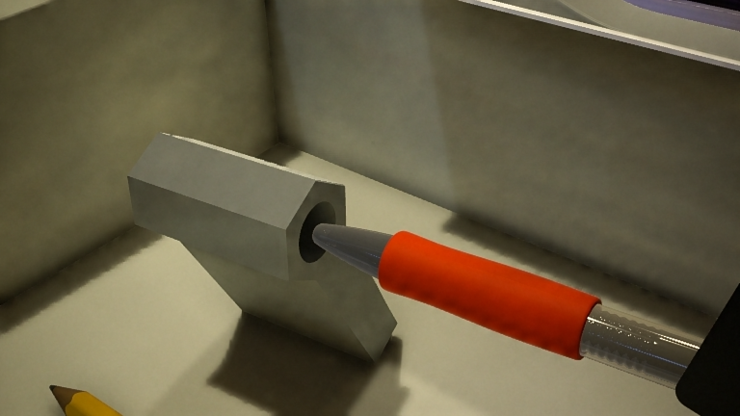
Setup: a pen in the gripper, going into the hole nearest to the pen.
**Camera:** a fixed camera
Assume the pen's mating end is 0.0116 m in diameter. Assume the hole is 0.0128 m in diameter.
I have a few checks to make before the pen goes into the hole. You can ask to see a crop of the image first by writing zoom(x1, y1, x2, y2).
zoom(240, 120, 490, 370)
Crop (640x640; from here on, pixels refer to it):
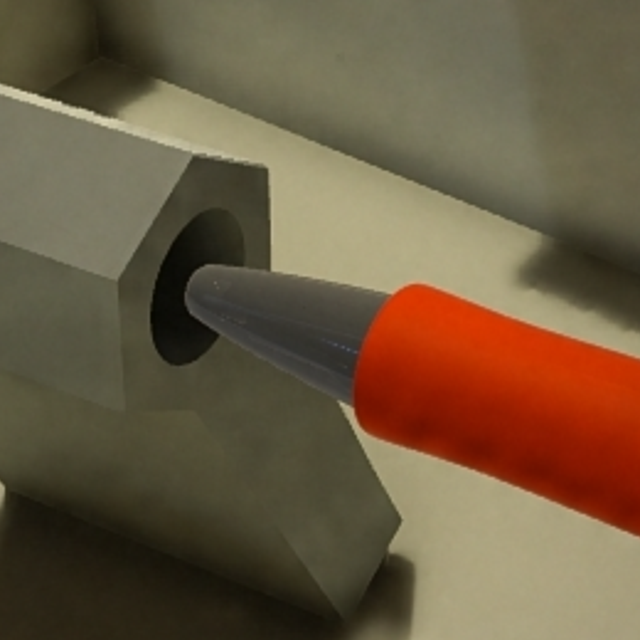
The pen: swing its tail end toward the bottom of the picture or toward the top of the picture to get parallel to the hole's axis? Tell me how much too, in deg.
up, 1°
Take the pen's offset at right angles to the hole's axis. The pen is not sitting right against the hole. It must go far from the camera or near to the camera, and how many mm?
Far from the camera, by 4.7 mm.
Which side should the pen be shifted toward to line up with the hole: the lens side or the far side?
the far side
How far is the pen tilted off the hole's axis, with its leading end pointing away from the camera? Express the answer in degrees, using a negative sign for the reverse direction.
-1
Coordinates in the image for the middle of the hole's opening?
[198, 287]
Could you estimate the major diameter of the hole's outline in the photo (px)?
164 px
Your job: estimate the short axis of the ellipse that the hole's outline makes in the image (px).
83 px
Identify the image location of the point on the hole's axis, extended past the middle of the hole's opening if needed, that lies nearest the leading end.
[228, 297]
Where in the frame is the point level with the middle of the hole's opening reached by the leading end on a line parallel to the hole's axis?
[168, 278]
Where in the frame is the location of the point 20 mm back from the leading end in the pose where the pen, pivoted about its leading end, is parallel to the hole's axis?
[425, 365]
